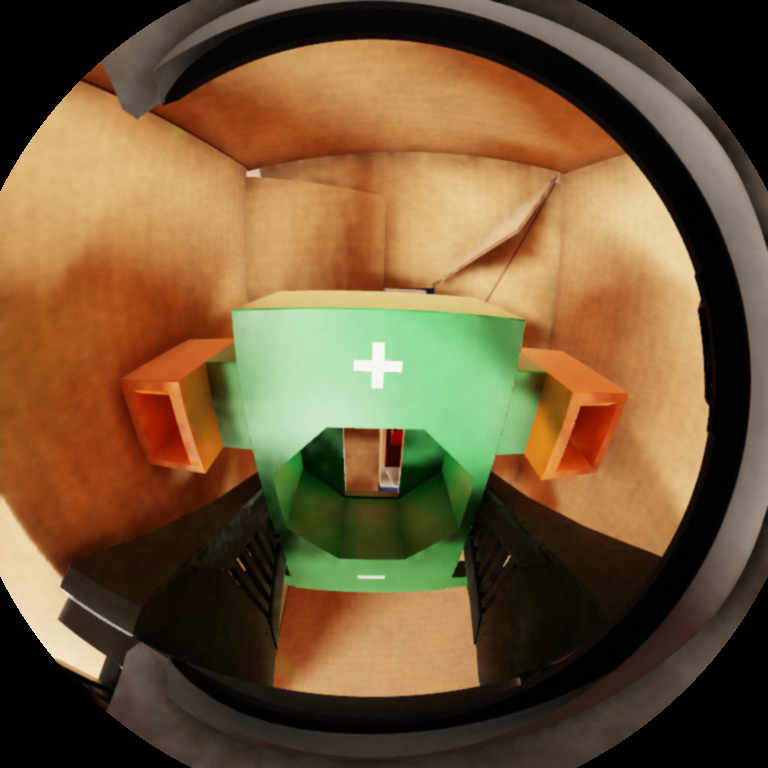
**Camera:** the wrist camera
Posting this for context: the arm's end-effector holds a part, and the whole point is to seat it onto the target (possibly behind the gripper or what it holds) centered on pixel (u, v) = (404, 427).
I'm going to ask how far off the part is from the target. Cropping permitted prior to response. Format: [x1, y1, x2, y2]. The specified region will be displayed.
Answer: [200, 230, 540, 570]
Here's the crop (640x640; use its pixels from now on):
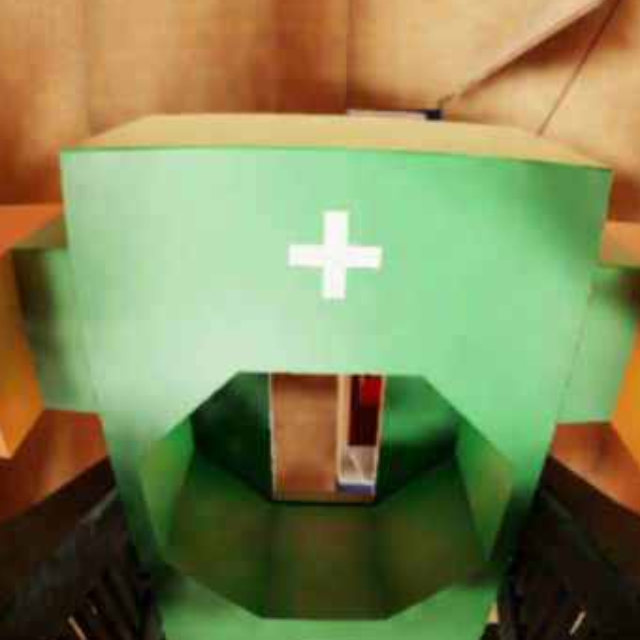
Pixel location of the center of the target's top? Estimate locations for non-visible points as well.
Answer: (384, 371)
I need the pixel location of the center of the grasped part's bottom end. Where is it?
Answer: (326, 396)
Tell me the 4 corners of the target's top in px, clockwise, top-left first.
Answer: (351, 277), (429, 279), (411, 448), (344, 448)
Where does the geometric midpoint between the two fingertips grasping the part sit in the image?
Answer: (324, 471)
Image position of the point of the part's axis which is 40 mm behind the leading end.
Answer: (326, 570)
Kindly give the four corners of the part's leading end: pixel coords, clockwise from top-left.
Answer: (149, 115), (520, 128), (442, 563), (201, 559)
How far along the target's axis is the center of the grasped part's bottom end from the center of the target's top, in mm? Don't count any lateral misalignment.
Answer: 15 mm
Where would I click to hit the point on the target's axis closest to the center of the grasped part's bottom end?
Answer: (390, 411)
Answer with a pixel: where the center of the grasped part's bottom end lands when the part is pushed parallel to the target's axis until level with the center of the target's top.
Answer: (327, 356)
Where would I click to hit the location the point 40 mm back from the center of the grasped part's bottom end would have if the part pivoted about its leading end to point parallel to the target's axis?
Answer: (323, 567)
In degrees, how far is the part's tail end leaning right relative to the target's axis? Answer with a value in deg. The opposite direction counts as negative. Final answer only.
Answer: 0
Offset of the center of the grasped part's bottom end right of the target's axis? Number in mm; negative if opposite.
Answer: -12
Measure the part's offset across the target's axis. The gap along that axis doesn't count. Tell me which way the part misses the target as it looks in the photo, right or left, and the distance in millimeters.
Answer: Left, 12 millimeters
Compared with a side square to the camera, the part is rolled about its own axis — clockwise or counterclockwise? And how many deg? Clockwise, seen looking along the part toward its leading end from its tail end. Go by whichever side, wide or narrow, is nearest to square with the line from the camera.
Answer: Clockwise, 1 degree
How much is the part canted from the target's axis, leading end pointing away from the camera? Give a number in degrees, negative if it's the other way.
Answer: -1
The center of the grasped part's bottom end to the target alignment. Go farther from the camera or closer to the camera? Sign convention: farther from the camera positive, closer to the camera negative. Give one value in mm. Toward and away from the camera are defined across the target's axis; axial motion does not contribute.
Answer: 5
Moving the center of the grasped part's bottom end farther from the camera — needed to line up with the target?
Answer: Yes
